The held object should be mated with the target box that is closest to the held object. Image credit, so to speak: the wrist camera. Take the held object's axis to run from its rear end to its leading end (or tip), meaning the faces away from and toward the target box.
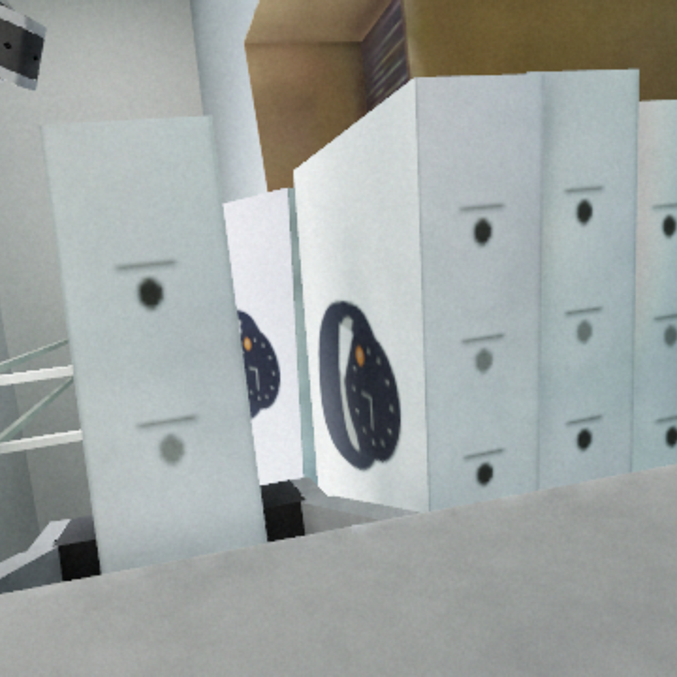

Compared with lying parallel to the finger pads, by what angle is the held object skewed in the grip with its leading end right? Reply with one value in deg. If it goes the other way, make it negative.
88
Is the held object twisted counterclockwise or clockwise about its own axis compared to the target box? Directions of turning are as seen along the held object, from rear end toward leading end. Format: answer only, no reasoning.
Counterclockwise
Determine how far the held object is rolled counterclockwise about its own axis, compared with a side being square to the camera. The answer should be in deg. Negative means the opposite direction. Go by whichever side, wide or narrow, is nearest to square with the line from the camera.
-17
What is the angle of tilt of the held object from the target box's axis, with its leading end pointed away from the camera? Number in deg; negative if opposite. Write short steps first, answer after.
If it were straight, the held object would be seen about 83° from end-on
It's seen about 84° from end-on
Its rear end leans 84 - 83 = 1° farther from the camera, so its leading end points closer to the camera
Answer: -1
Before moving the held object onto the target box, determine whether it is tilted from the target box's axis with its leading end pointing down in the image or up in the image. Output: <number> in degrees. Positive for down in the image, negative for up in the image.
0
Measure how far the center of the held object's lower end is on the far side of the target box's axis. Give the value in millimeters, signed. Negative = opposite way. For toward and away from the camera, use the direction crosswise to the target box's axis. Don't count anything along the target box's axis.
-6.7
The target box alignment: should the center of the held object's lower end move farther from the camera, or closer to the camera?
Farther
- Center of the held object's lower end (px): (233, 450)
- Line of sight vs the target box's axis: 66°
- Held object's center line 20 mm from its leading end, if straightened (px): (167, 462)
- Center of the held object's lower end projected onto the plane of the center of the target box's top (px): (369, 425)
